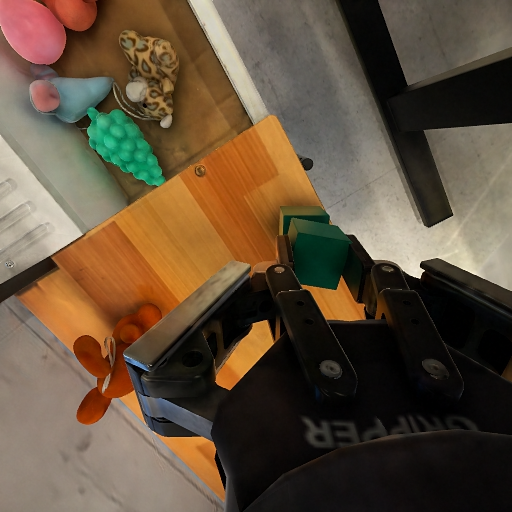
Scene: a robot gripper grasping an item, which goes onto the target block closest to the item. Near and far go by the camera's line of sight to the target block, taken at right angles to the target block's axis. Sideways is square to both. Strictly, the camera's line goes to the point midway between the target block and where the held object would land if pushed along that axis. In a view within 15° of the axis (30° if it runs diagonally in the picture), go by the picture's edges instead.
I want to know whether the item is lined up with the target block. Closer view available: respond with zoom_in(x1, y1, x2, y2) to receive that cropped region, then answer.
zoom_in(270, 190, 370, 290)
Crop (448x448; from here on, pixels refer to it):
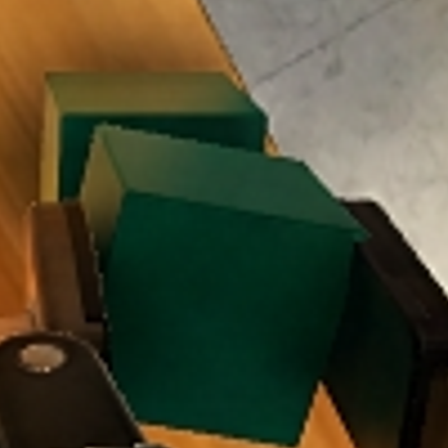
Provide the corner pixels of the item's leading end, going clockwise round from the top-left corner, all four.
(96, 122), (304, 159), (246, 351), (49, 317)
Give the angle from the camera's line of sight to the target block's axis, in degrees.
21 degrees
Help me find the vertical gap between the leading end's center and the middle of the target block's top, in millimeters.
7.1 mm
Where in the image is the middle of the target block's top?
(158, 215)
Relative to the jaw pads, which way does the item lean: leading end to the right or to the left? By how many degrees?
left, 1 degree
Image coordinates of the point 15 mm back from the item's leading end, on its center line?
(194, 281)
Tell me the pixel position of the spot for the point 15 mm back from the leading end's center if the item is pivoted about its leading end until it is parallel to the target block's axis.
(194, 279)
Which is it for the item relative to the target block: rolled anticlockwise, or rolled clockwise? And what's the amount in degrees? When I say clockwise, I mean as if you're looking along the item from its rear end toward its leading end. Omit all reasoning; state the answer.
clockwise, 10 degrees
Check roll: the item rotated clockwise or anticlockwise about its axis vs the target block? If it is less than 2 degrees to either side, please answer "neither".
clockwise
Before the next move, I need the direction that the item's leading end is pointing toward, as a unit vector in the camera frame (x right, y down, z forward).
[0.00, -0.39, 0.92]
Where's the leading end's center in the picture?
(174, 240)
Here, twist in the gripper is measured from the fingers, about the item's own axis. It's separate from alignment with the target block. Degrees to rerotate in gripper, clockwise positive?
-12°
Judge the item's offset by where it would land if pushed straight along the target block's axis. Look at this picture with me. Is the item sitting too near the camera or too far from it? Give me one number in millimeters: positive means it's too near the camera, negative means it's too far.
-1.8 mm
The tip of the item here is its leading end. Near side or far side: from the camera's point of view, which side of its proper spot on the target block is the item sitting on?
Far side
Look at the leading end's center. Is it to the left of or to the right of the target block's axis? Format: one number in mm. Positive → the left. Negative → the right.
-0.3
